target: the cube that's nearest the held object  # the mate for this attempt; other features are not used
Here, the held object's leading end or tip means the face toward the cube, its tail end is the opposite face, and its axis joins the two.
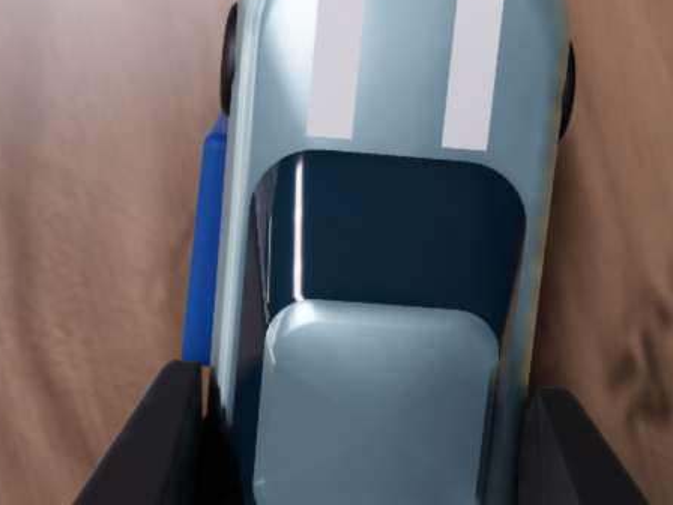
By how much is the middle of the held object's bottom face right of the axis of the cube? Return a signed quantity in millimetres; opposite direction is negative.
6.4
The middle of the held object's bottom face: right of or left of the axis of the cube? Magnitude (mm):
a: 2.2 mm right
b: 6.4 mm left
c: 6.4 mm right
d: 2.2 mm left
c
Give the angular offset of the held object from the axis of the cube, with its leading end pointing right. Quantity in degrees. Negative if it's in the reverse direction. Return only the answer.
3
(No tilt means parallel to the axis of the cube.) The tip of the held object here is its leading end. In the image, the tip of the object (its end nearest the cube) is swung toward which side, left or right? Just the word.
right
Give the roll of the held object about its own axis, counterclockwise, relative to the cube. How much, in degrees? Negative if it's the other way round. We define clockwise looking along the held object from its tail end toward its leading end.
1
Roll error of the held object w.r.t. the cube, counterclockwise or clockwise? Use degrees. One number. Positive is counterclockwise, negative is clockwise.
1
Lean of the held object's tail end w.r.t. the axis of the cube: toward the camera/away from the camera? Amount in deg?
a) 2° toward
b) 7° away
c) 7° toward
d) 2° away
d
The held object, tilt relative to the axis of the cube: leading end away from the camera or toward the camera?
toward
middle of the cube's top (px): [310, 263]
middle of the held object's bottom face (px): [372, 264]
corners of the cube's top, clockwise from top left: [199, 131], [443, 155], [415, 389], [176, 371]
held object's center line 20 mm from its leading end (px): [383, 345]
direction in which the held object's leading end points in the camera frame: [-0.04, -0.14, 0.99]
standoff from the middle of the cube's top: 2.5 mm
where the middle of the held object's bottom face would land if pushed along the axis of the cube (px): [369, 258]
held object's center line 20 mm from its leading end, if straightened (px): [393, 333]
